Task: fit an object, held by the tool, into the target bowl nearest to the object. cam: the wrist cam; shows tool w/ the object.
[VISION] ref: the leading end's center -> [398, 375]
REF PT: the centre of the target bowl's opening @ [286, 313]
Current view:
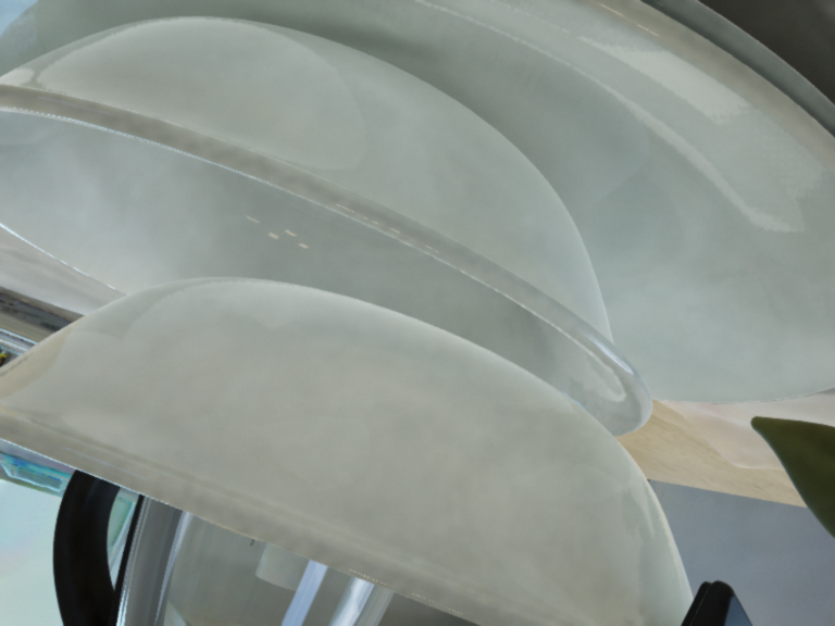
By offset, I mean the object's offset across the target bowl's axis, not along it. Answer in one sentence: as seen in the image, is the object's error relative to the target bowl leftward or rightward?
Its error is rightward.
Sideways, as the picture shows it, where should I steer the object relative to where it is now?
Further left
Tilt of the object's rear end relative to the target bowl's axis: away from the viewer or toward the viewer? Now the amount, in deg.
4 degrees toward
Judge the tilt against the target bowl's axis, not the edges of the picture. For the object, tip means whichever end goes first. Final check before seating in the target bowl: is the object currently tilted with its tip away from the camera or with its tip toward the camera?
It is tilted with its tip 4° away from the camera.
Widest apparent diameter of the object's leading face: 433 px
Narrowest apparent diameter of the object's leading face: 109 px
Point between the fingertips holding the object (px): [683, 594]
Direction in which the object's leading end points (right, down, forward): [0.34, -0.88, 0.32]
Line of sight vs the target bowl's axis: 79 degrees
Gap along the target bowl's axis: 4 mm
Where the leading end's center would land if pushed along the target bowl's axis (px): [405, 356]
